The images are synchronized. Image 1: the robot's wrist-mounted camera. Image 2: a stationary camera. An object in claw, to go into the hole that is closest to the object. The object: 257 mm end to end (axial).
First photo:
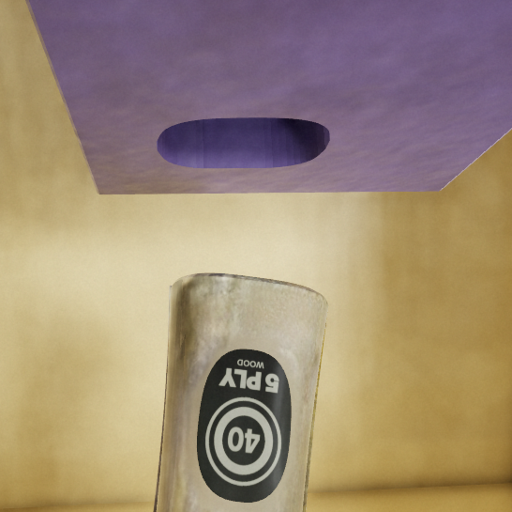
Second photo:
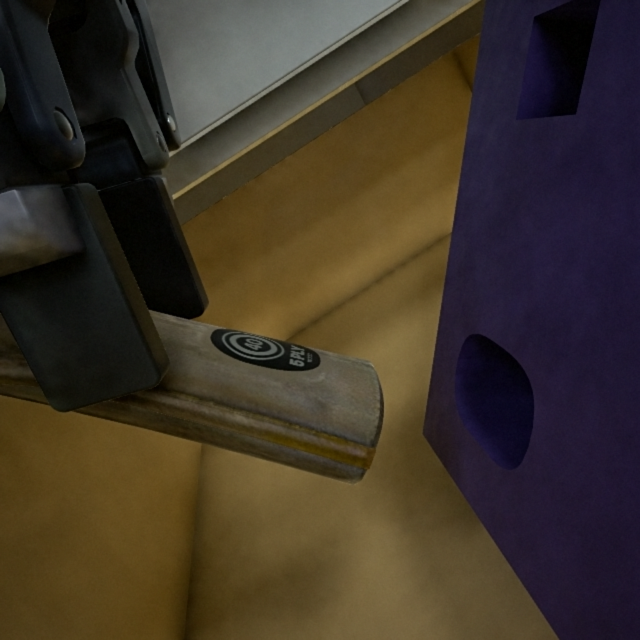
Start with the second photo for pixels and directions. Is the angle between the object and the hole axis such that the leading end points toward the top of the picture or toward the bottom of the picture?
Down

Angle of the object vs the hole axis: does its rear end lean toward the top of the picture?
Yes

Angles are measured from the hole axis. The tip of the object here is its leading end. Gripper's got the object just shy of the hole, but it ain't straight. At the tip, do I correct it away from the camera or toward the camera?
Away

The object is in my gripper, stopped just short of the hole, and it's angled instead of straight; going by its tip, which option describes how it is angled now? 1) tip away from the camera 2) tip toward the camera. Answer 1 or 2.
2

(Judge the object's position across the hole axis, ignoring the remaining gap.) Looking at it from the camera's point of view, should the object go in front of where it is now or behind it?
front

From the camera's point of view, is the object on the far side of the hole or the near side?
The far side

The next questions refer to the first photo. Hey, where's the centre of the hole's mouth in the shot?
[243, 145]

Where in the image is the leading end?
[248, 296]

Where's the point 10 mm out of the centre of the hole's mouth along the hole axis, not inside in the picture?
[245, 189]

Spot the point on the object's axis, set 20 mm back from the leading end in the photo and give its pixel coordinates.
[237, 390]

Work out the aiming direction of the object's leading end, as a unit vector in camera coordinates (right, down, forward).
[0.12, -0.85, 0.50]

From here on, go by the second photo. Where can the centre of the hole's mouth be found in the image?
[488, 397]

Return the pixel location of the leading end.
[366, 419]

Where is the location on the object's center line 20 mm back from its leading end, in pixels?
[289, 399]

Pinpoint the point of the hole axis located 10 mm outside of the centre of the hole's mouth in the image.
[452, 398]

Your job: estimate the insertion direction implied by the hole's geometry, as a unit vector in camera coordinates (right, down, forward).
[0.98, -0.01, 0.18]

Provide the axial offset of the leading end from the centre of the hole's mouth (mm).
32.3

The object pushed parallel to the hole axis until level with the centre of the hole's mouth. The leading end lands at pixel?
[485, 414]

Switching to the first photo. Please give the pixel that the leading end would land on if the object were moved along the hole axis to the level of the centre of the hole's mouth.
[242, 153]

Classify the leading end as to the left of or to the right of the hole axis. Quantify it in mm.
0.2 mm left

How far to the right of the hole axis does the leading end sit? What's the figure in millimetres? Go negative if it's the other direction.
-0.2

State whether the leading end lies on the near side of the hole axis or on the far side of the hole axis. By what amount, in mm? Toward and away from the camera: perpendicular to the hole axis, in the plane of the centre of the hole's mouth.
4.8 mm to the far side

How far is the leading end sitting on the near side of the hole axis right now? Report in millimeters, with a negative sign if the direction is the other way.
-4.8
